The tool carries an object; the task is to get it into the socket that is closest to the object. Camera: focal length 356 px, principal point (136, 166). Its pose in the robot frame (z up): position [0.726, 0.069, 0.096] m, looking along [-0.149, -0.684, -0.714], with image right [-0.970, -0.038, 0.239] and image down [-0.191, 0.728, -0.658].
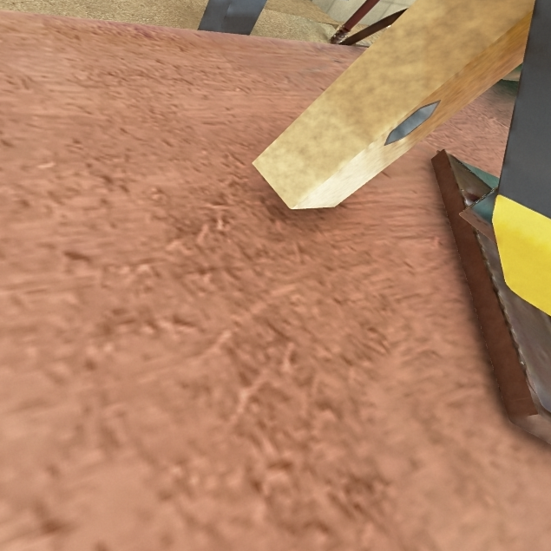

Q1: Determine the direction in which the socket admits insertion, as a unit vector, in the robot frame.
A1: [0.48, -0.88, 0.00]
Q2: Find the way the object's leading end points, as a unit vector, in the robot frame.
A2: [0.55, -0.84, -0.03]
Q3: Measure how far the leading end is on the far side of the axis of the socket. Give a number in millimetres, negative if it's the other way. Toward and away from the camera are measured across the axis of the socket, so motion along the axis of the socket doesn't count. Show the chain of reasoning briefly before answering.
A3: Leading end at (481, 197), socket at (411, 124)
Gap along the axis ≈ 26.0 mm
Pushed straight in, it lands at (394, 126)
Its miss has a component of 8.9 px closer to the camera
Scale that way ≈ 0.88 px/mm
Offset = 8.9 / 0.88 = 10.1 mm
Answer: -10.1
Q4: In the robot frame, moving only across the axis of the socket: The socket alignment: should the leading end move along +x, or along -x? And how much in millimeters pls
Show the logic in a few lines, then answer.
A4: Move down in the image ≈ -3.0 mm, along [0.33, 0.18, -0.93]
Move farther from the camera ≈ 10.1 mm, along [-0.81, -0.44, -0.38]
x: -3.0 × 0.33 + 10.1 × -0.81 = -9.2 mm
Answer: -x, 9.2 mm
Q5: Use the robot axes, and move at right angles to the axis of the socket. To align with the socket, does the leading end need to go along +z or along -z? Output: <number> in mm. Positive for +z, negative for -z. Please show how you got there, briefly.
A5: Move down in the image ≈ -3.0 mm, along [0.33, 0.18, -0.93]
Move farther from the camera ≈ 10.1 mm, along [-0.81, -0.44, -0.38]
z: -3.0 × -0.93 + 10.1 × -0.38 = -1.0 mm
Answer: -1.0
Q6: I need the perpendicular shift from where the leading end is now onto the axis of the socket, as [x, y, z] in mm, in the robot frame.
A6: [-9.2, -5.0, -1.0]
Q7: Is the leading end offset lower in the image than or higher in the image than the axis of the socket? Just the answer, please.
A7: Lower
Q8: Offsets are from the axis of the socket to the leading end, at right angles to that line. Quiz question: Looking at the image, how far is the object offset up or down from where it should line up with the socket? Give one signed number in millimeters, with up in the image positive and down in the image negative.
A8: -3.0 mm
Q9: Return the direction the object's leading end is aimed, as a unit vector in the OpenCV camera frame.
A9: [-0.51, -0.70, 0.51]
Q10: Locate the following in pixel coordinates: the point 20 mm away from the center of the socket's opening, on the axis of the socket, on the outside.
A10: (473, 173)
